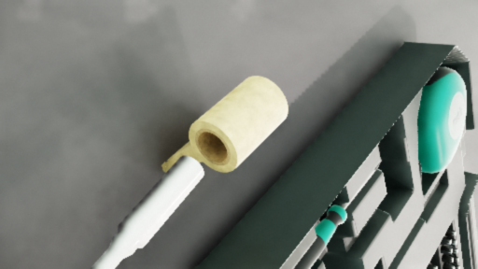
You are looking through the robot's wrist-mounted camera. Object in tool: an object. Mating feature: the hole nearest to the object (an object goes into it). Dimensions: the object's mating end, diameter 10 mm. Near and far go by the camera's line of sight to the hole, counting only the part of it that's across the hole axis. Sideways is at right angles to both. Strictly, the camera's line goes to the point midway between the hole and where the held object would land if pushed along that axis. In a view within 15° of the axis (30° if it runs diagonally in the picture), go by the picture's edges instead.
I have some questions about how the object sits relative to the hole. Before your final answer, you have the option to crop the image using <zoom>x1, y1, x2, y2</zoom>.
<zoom>110, 120, 250, 260</zoom>
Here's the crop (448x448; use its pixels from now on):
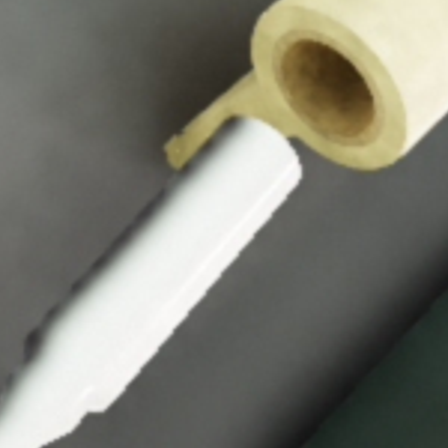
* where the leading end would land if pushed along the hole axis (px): (317, 100)
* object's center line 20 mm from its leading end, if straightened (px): (130, 269)
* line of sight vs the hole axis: 54°
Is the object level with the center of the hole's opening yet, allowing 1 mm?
no
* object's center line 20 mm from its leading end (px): (144, 283)
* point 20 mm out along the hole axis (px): (205, 199)
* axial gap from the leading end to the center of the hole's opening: 10 mm
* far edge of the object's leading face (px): (240, 169)
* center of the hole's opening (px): (327, 89)
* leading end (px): (260, 152)
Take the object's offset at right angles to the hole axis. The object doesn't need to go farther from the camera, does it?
No, it doesn't.
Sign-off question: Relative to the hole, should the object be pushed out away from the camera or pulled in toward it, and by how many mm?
In toward the camera, 3 mm
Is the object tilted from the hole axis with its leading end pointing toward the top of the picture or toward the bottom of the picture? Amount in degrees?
6° up
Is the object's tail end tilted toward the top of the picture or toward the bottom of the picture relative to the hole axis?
down
